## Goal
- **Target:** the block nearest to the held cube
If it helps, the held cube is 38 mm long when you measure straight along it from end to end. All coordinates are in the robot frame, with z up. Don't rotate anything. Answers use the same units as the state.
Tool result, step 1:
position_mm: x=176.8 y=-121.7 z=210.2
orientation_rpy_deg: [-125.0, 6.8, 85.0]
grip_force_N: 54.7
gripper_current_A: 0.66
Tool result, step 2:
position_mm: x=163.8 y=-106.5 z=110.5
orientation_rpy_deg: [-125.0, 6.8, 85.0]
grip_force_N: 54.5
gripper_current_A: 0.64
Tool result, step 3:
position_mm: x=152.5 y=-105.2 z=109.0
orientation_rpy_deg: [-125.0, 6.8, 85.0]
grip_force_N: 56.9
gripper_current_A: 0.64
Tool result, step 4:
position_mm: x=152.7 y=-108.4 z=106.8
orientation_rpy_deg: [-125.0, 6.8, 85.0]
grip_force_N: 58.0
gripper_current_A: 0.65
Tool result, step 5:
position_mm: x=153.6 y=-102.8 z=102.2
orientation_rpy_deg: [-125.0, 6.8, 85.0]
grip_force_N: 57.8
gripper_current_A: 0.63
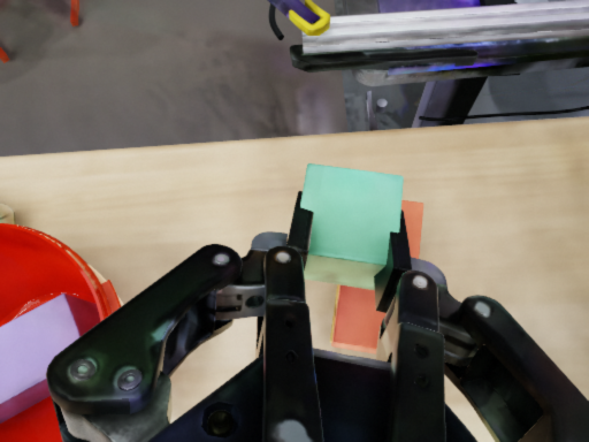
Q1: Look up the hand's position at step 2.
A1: x=163.8 y=-106.5 z=110.5
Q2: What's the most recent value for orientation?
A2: [-125.0, 6.8, 85.0]
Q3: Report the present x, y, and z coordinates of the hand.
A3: x=153.6 y=-102.8 z=102.2
